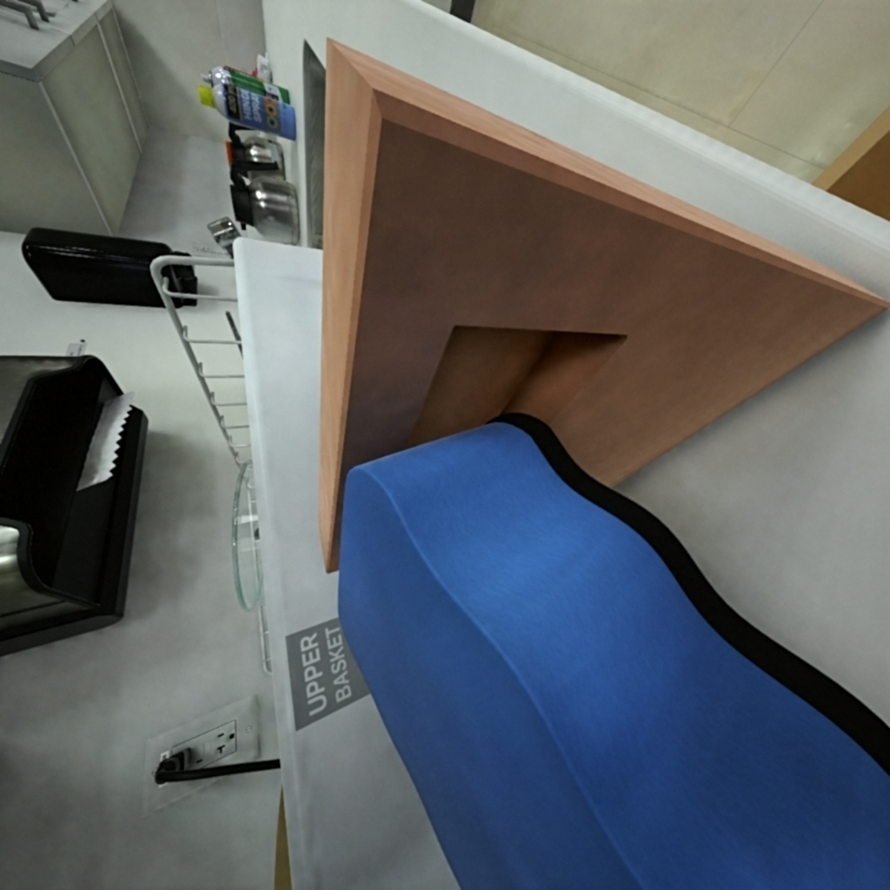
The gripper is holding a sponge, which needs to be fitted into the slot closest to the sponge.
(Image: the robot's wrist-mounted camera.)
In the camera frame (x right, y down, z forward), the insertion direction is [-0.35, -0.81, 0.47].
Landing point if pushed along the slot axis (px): x=389, y=493
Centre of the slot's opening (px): x=463, y=466
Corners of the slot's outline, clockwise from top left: x=452, y=321, x=630, y=335, x=466, y=515, x=369, y=540
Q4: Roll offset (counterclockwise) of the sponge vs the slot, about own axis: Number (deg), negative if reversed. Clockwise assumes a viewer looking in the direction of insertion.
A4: -1
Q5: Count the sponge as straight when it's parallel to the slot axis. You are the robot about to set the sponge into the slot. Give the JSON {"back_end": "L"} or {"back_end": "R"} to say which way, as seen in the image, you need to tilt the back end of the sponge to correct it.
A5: {"back_end": "L"}
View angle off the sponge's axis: 70°
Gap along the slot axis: 6.8 mm
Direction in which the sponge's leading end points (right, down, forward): [-0.59, -0.66, 0.46]
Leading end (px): x=400, y=530
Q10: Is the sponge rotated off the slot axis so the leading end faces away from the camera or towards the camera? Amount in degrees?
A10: Away, 2°
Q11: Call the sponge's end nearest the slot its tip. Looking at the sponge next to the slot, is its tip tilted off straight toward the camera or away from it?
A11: Its tip is tilted off away from the camera.
